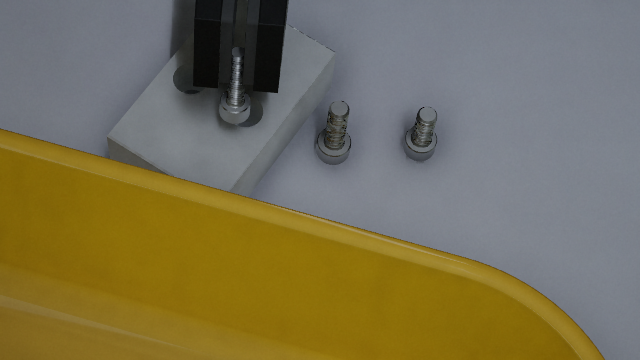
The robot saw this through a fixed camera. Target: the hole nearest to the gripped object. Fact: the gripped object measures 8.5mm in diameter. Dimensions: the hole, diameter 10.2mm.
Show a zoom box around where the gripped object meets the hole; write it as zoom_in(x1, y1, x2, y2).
zoom_in(130, 0, 310, 180)
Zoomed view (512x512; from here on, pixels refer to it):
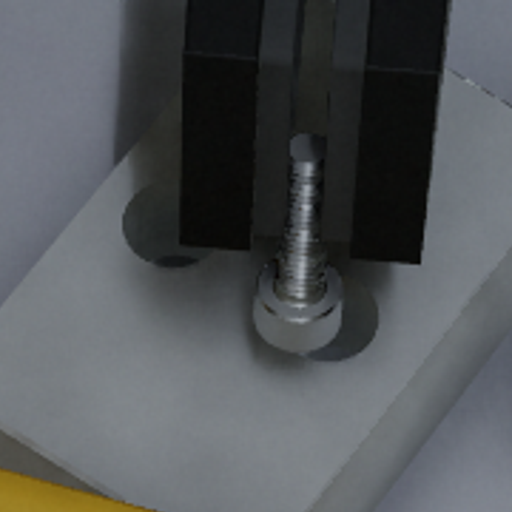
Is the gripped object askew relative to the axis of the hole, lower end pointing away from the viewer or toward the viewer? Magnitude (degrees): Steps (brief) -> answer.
If it were straight, the gripped object would be seen about 29° from end-on
It's seen about 38° from end-on
Its rear end leans 38 - 29 = 9° away from the viewer, so its lower end points toward the viewer
Answer: toward, 9 deg
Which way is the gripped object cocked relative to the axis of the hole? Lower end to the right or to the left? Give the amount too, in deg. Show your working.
Lower end at [297, 321]
20 mm back along its center line: [305, 189]
If it were straight, that would be at [299, 217]
The difference has a component of 4.7 px to the right
At about 10.7 px/mm, that's 4.7 / 10.7 = 0.4 mm
Its rear end leans asin(0.4 / 20) = 1° that way, so its lower end points to the left
Answer: left, 1 deg
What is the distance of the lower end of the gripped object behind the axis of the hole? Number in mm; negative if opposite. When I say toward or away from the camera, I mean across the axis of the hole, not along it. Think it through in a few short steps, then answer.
Lower end at [297, 321], hole at [327, 317]
Gap along the axis ≈ 6.7 mm
Pushed straight in, it lands at [296, 354]
Its miss has a component of 38.1 px toward the viewer
Scale that way ≈ 8.82 px/mm
Offset = 38.1 / 8.82 = 4.3 mm
Answer: -4.3
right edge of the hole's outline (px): [379, 318]
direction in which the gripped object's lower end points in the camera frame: [-0.09, 0.58, 0.81]
